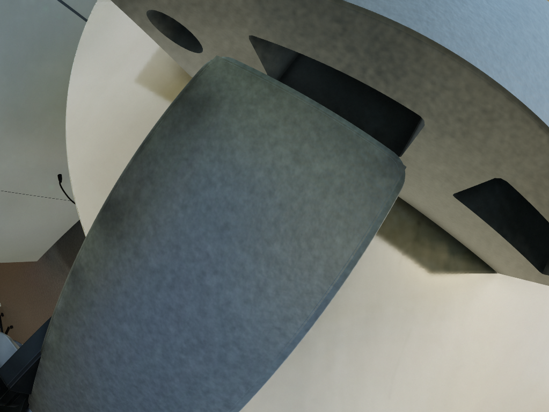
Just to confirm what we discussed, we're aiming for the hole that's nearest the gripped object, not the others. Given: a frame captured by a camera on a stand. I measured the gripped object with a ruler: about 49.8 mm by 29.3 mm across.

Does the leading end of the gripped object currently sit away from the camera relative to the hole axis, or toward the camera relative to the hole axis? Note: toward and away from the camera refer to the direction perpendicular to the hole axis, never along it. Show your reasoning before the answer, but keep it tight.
Leading end at (309, 123), hole at (331, 96)
Gap along the axis ≈ 12.4 mm
Pushed straight in, it lands at (334, 87)
Its miss has a component of 9.0 px toward the camera
Scale that way ≈ 1.47 px/mm
Offset = 9.0 / 1.47 = 6.1 mm
Answer: Toward
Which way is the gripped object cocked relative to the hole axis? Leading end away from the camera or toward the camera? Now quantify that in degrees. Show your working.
If it were straight, the gripped object would be seen about 74° from end-on
It's seen about 67° from end-on
Its rear end leans 74 - 67 = 7° toward the camera, so its leading end points away from the camera
Answer: Away, 7°
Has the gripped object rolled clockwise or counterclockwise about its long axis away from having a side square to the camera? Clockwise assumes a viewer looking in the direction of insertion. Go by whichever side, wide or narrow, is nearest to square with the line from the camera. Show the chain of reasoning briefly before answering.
Across its leading end, its midline runs from (236, 82) to (386, 175)
Square to the camera, that would run from (234, 74) to (379, 178)
So it's rolled about 10° counterclockwise
Answer: Counterclockwise
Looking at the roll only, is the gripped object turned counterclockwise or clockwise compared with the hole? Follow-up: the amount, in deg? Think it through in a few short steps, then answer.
Across its leading end, its midline runs from (236, 82) to (386, 175)
Matched to the hole, that would run from (239, 89) to (390, 171)
So it's rolled about 9° clockwise
Answer: Clockwise, 9°
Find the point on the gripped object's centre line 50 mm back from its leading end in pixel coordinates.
(191, 292)
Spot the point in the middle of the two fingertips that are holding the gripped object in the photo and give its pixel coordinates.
(151, 363)
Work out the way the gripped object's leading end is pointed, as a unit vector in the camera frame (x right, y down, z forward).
[0.57, -0.82, 0.07]
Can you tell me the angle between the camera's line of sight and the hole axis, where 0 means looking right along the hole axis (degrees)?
67°
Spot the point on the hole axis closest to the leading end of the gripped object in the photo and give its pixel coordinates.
(308, 130)
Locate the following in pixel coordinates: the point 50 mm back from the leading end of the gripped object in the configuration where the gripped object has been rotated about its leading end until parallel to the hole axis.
(200, 286)
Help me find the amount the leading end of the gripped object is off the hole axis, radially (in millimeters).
6.1 mm
